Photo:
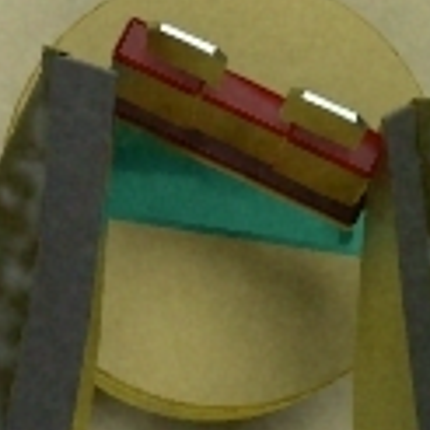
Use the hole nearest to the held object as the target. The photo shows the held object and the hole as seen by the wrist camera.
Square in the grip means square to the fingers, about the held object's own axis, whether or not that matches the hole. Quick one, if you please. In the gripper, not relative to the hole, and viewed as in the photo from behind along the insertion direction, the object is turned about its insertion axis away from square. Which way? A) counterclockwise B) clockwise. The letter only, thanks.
B
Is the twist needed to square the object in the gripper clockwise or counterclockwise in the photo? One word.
counterclockwise
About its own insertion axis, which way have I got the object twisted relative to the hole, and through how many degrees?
Clockwise, through 17.1 degrees.
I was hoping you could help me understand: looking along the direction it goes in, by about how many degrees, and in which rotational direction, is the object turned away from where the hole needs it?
17.1° clockwise
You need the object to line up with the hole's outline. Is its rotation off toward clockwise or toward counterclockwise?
It's off toward clockwise.
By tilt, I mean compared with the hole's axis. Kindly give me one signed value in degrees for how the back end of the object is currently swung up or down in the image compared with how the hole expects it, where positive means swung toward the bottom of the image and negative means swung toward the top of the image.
-1.7°
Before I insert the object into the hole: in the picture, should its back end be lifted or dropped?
Dropped
